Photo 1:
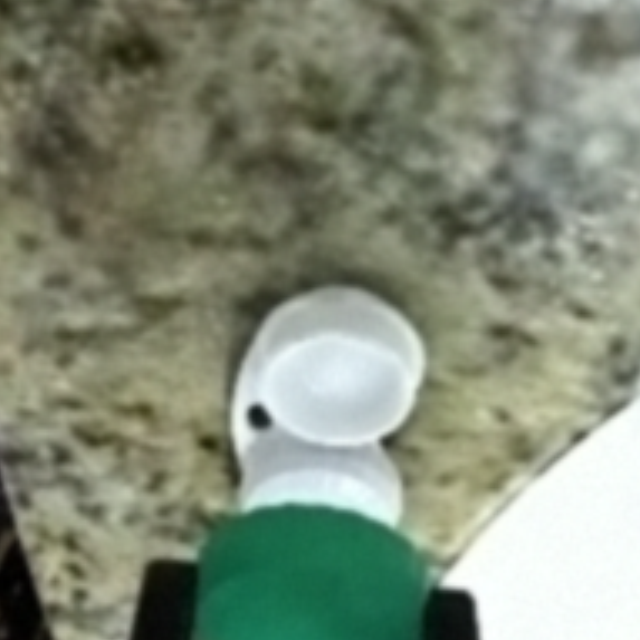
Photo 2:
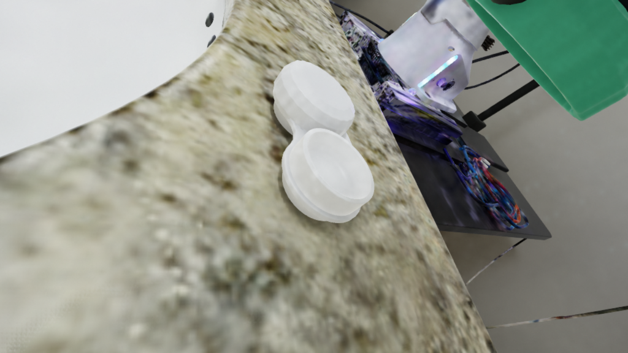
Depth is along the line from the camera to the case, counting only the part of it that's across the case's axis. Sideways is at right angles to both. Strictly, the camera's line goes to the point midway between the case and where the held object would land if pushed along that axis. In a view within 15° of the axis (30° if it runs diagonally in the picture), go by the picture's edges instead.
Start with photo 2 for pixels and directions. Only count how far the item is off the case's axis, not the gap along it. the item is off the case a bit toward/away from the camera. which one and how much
toward, 5 mm
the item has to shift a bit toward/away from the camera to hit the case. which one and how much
away, 5 mm
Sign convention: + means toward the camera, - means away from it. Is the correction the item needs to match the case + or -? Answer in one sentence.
The correction is -.
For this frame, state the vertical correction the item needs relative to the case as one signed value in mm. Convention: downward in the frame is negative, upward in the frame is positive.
+6 mm
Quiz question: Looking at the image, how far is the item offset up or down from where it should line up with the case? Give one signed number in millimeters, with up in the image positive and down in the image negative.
-6 mm
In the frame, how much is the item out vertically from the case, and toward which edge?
6 mm, toward the bottom edge
